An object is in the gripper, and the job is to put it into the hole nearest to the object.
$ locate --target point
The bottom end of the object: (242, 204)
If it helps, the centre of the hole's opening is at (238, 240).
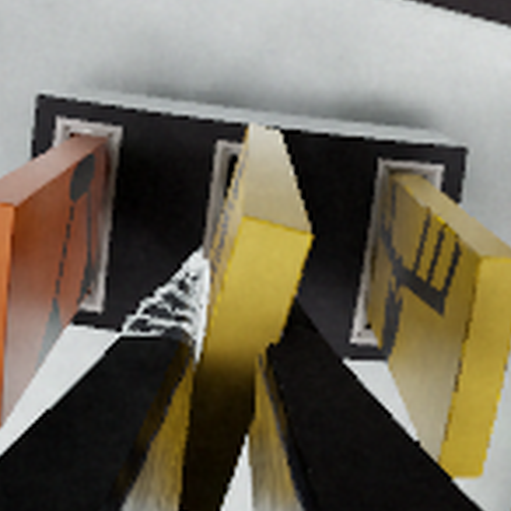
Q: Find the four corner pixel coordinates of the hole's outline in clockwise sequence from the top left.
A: (223, 150), (273, 156), (252, 325), (203, 320)

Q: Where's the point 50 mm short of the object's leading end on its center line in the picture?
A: (237, 269)

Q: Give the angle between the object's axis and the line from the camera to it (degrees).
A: 11 deg

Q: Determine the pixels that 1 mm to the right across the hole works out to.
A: 4.8

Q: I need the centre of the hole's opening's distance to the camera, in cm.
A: 17.2 cm

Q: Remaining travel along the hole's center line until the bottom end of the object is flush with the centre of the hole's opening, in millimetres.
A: Can't tell exactly when looking along the axis: about 0 to 14 mm. A look from the side would settle it.

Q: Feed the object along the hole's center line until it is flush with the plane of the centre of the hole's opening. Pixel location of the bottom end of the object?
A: (242, 203)

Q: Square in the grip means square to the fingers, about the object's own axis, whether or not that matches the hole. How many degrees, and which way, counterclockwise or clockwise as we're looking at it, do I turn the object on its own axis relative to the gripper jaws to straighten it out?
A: 13 degrees counterclockwise

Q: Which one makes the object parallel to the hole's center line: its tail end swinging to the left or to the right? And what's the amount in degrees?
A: 0 deg

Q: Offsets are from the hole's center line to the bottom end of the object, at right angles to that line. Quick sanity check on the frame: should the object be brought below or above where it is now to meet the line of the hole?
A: Below

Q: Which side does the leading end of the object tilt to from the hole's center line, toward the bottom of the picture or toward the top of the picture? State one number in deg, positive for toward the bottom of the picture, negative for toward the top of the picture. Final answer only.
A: 1

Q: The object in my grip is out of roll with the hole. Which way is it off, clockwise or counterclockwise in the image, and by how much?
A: Clockwise, by 9°.
